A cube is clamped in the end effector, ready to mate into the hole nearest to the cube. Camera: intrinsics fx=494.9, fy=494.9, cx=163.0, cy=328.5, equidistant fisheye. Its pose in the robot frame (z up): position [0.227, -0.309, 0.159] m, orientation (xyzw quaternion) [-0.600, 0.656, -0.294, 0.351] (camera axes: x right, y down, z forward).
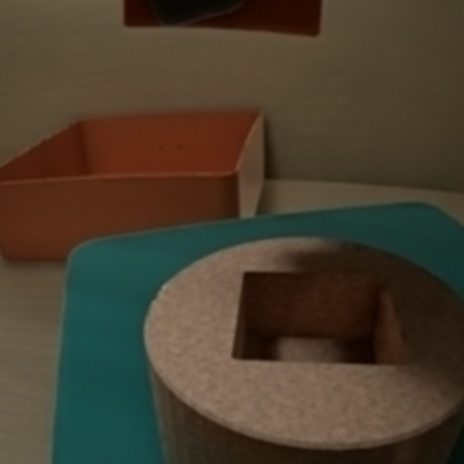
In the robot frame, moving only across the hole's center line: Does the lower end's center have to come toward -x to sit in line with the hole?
Yes

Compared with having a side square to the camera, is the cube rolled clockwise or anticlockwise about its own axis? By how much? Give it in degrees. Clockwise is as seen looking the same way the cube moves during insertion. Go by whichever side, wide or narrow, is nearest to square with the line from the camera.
4° anticlockwise

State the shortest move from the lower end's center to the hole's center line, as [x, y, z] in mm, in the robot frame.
[-17.2, -13.8, 0.0]

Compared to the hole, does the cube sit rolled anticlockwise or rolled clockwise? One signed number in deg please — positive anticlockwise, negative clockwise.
9

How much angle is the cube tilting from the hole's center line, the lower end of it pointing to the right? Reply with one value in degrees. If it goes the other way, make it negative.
-6

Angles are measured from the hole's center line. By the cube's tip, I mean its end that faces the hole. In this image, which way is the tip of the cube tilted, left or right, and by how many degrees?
Left, 6 degrees

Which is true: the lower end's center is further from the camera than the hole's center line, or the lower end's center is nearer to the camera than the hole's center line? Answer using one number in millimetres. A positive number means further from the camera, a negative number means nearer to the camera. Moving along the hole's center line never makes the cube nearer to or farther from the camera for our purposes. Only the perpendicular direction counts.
13.7

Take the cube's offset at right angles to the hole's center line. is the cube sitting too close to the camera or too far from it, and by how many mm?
too far from the camera, 13.7 mm

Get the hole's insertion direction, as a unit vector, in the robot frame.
[0.00, 0.00, -1.00]
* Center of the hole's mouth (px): [317, 312]
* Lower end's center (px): [217, 28]
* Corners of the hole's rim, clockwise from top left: [243, 270], [382, 275], [409, 366], [230, 359]
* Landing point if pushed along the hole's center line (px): [232, 274]
